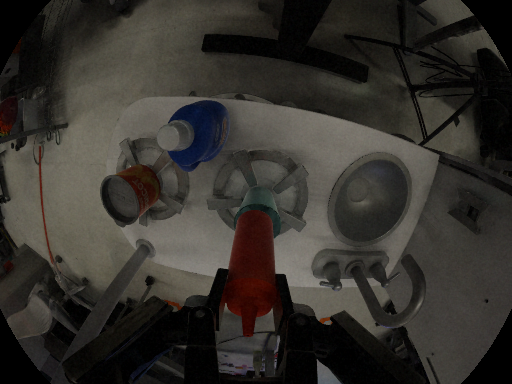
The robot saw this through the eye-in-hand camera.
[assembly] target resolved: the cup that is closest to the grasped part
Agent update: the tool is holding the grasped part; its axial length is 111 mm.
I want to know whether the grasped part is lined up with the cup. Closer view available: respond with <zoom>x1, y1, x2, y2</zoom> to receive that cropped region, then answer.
<zoom>150, 170, 330, 350</zoom>
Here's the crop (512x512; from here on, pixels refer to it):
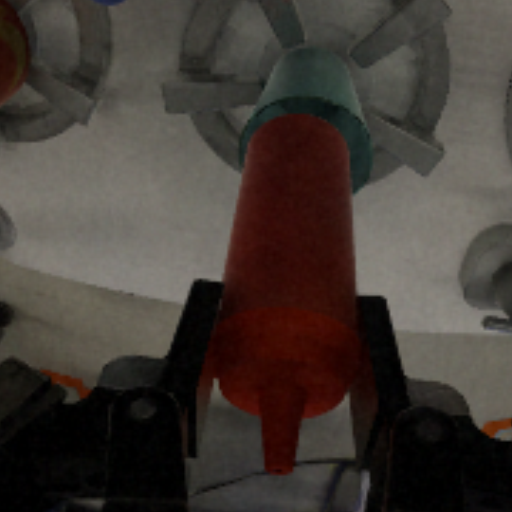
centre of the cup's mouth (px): [305, 157]
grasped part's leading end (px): [297, 156]
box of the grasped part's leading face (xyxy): [247, 111, 349, 196]
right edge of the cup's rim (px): [370, 161]
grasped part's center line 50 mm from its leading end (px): [291, 259]
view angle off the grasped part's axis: 34°
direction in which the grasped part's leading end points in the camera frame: [0.03, -0.41, 0.91]
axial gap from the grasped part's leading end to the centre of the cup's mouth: 9 mm
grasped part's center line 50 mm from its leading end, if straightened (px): [290, 251]
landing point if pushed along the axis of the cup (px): [298, 143]
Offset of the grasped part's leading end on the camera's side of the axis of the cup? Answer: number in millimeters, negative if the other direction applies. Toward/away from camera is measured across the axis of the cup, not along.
5
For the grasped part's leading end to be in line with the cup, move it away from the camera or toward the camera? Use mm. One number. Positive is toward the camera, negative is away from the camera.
-5
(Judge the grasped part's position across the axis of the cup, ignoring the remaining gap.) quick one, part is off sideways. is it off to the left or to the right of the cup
to the left
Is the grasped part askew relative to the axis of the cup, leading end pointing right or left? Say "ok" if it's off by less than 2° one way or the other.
ok
